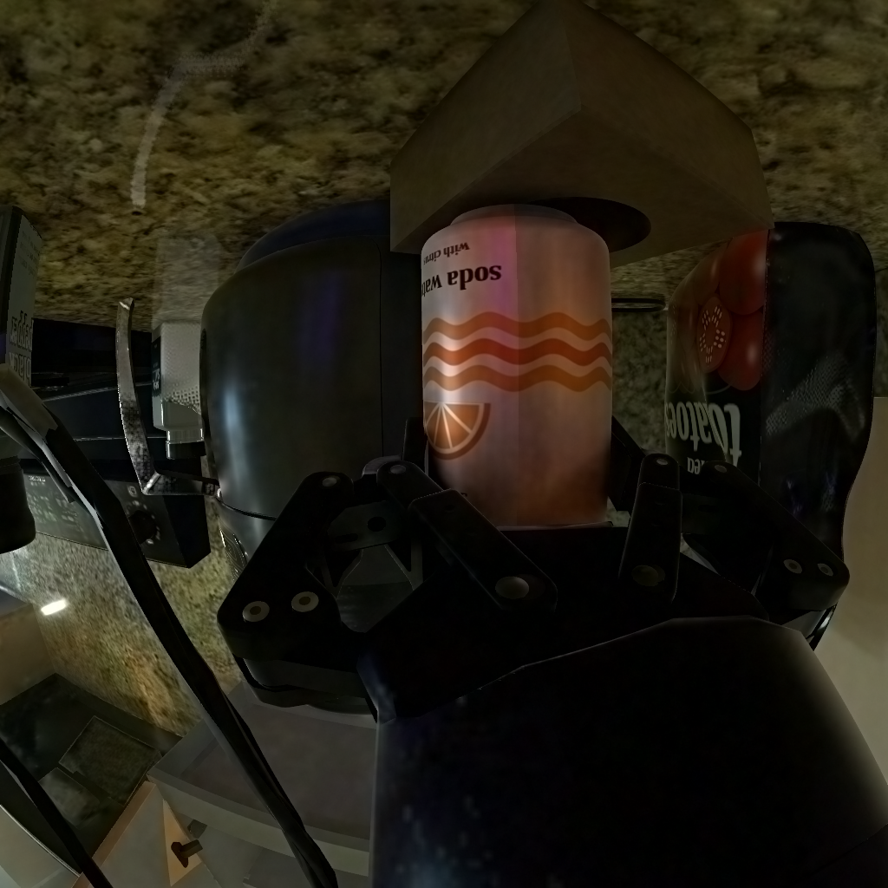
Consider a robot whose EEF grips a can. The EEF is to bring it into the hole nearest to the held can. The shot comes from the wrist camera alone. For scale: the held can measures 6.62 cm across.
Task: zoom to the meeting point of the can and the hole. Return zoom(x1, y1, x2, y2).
zoom(190, 120, 740, 670)
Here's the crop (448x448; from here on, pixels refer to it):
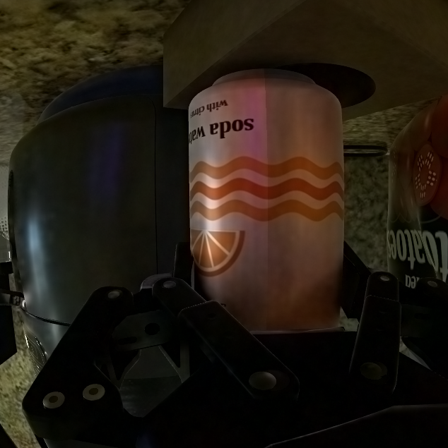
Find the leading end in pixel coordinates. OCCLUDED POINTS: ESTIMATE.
(264, 86)
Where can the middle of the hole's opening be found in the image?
(307, 91)
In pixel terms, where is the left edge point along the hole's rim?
(238, 95)
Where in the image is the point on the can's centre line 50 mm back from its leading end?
(266, 198)
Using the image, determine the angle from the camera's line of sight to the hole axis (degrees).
69°
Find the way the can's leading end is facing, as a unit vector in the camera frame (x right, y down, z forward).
[-0.01, -0.99, -0.15]
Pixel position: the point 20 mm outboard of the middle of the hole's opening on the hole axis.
(310, 130)
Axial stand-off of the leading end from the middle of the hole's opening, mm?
3.1 mm
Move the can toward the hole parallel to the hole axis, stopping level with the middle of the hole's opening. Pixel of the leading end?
(263, 80)
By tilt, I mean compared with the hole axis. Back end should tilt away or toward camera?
toward
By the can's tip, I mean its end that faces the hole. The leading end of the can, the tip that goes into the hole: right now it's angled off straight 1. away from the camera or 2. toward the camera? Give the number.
2
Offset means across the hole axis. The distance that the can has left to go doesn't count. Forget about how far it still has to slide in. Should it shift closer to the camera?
No
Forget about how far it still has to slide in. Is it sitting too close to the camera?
Yes
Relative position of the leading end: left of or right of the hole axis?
left
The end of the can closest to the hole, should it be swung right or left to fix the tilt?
It should be swung left.
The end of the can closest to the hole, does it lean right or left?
It leans right.
